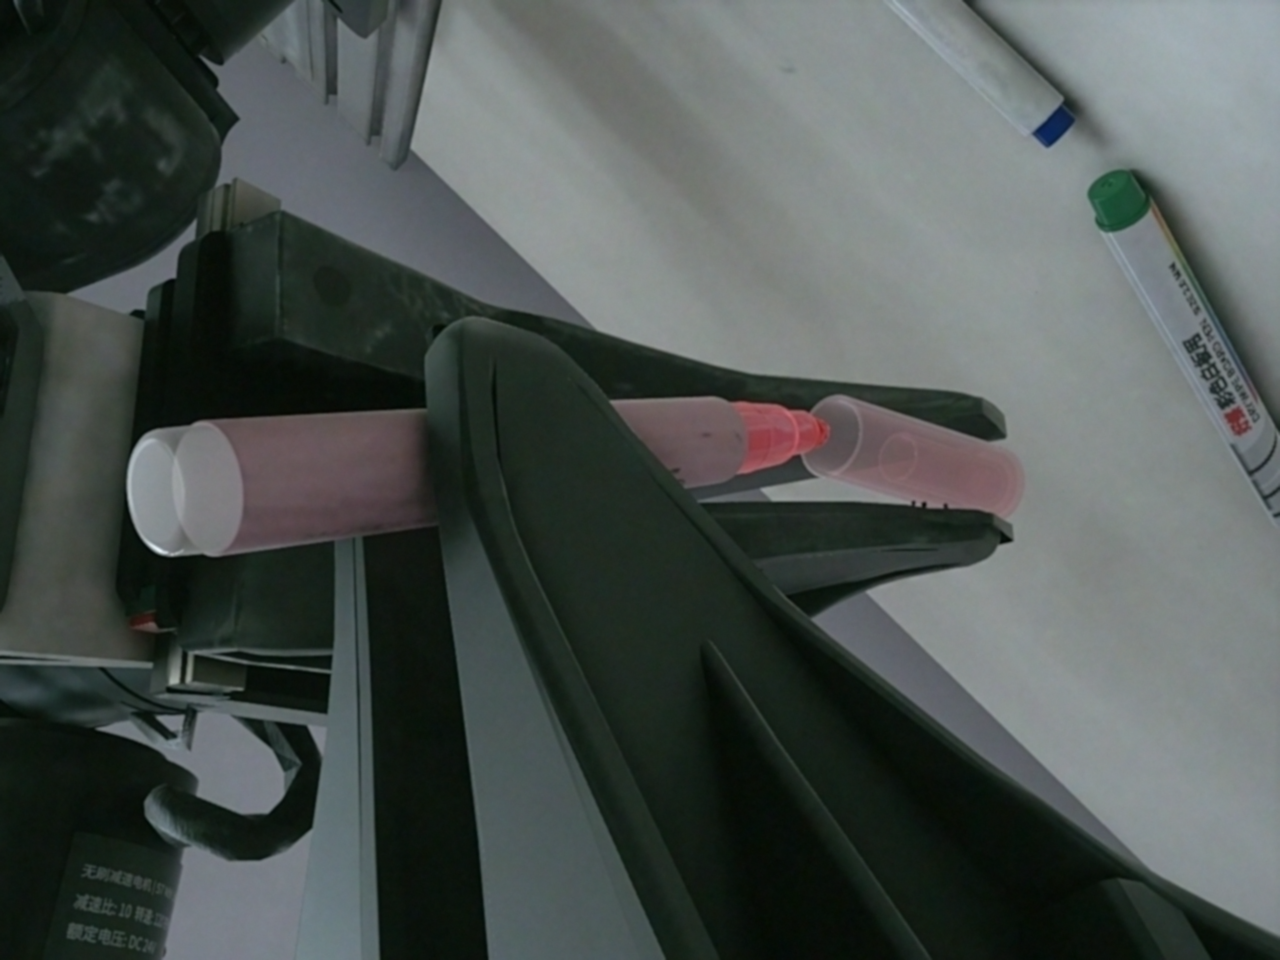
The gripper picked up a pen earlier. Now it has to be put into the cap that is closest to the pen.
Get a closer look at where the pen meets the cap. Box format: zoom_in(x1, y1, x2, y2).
zoom_in(650, 300, 890, 540)
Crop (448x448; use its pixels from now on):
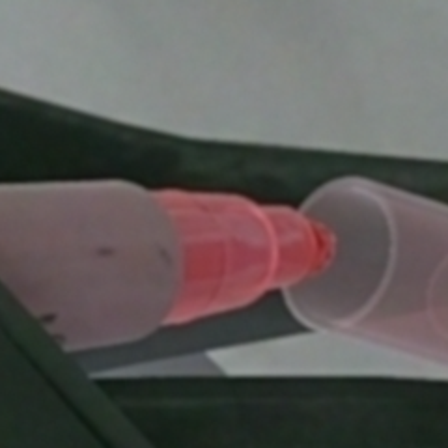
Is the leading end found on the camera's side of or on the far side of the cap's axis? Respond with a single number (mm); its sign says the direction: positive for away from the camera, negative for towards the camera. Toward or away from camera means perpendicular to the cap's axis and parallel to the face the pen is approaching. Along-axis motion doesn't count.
-2.2
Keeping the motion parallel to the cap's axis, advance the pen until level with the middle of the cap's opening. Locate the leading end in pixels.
[358, 255]
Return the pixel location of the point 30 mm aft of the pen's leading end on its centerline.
[87, 269]
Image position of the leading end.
[326, 245]
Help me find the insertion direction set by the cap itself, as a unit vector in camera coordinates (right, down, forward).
[0.76, 0.19, 0.63]
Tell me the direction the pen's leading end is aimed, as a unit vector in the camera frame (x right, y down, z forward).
[0.65, -0.08, 0.75]
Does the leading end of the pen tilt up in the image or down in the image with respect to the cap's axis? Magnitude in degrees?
Up, 12 degrees
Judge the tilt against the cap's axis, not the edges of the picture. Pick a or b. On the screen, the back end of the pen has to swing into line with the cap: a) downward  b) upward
b
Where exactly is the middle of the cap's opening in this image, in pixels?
[338, 254]
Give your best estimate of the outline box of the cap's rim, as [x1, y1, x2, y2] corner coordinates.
[287, 188, 390, 321]
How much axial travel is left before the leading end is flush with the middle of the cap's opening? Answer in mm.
3.8 mm
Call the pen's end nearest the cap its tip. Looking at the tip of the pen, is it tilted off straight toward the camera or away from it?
Away
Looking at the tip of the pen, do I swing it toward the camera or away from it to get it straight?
Toward
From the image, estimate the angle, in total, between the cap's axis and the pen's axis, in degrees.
18 degrees
